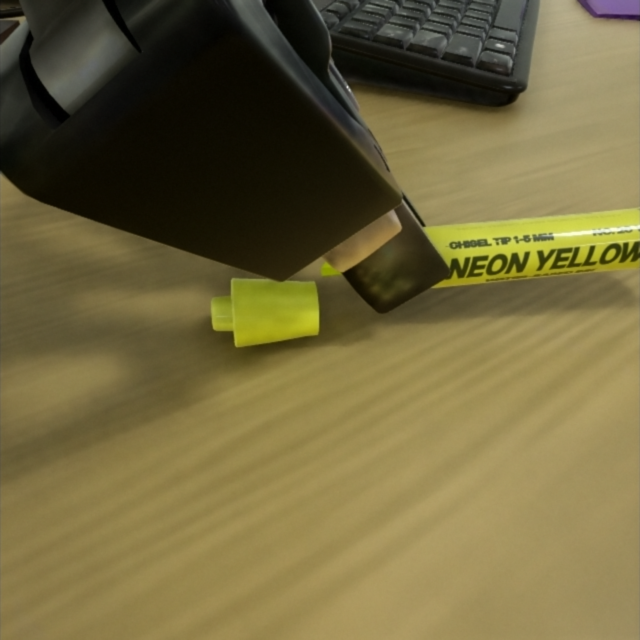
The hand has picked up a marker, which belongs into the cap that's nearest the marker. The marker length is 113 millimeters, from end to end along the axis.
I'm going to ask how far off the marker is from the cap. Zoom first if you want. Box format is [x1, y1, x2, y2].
[210, 150, 400, 340]
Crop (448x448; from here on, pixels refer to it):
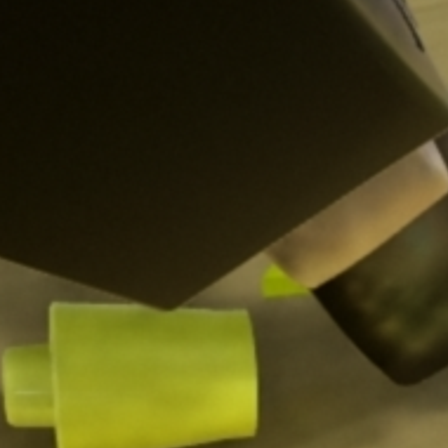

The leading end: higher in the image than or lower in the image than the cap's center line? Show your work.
Leading end at (261, 281), cap at (248, 373)
Gap along the axis ≈ 1.7 mm
Pushed straight in, it lands at (246, 282)
Its miss has a component of 90.9 px up in the image
Scale that way ≈ 8.66 px/mm
Offset = 90.9 / 8.66 = 10.5 mm
Answer: Higher

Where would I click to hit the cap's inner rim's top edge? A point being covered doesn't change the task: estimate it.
(245, 317)

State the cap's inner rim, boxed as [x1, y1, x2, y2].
[241, 317, 256, 428]

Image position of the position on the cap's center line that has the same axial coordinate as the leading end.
(263, 372)
